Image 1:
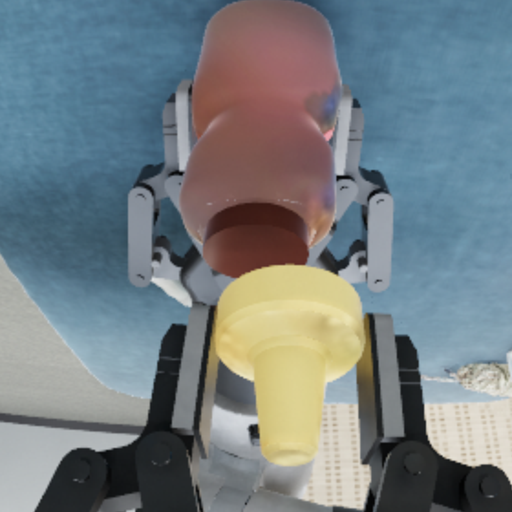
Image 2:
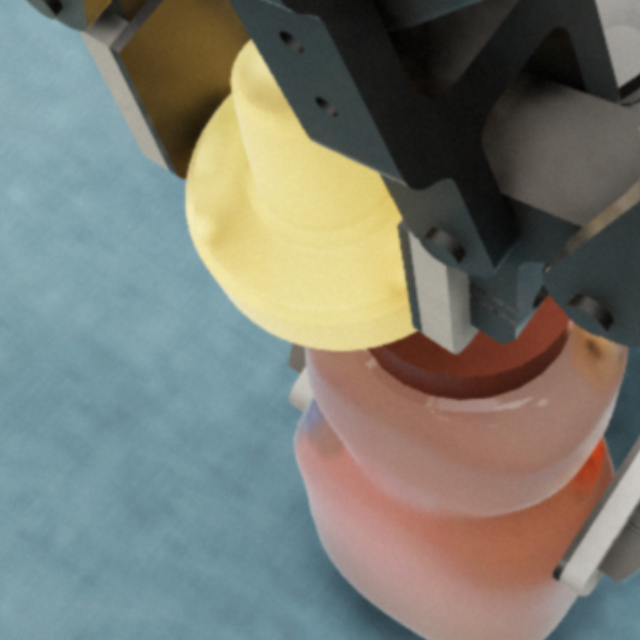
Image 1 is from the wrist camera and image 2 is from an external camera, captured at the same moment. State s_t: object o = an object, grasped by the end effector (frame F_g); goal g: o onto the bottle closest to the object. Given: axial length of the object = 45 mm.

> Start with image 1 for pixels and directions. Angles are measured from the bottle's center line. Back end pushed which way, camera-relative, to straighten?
Away from the camera.
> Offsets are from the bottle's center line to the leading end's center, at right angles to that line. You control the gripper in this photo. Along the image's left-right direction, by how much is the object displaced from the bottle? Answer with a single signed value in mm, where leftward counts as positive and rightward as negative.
-11 mm
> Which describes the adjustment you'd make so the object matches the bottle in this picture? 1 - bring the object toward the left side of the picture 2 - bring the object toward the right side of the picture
1
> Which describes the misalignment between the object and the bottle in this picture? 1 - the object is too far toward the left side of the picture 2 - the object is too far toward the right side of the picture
2
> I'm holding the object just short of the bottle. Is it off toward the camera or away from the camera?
It's off toward the camera.
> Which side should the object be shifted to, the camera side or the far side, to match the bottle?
The far side, 15 mm.
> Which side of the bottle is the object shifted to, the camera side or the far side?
The camera side, 15 mm.
